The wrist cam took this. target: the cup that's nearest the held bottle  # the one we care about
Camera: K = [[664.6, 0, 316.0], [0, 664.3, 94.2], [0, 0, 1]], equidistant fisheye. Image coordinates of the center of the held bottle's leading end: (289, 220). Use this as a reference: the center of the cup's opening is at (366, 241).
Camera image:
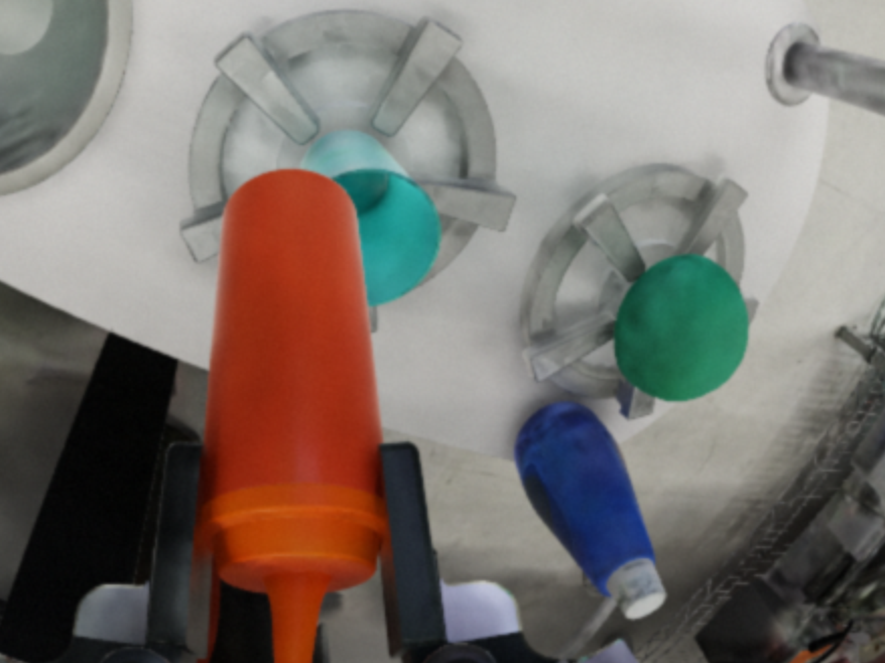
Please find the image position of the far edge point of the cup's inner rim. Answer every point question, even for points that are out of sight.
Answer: (377, 302)

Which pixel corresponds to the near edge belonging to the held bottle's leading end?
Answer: (275, 167)

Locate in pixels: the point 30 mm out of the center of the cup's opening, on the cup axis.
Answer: (380, 285)

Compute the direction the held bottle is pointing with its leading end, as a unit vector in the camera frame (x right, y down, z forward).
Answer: [-0.07, -0.48, 0.87]

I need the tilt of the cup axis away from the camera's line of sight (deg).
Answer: 25 degrees

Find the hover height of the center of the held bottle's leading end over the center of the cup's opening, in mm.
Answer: 30.4 mm

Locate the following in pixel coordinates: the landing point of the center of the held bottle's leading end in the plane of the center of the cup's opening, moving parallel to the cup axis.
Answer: (287, 182)

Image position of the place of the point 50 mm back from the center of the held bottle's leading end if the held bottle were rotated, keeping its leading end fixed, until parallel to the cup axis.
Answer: (294, 318)

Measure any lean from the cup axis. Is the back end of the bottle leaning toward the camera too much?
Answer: No

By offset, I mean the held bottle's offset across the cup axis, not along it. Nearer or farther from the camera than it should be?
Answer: nearer

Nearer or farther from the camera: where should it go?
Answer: farther
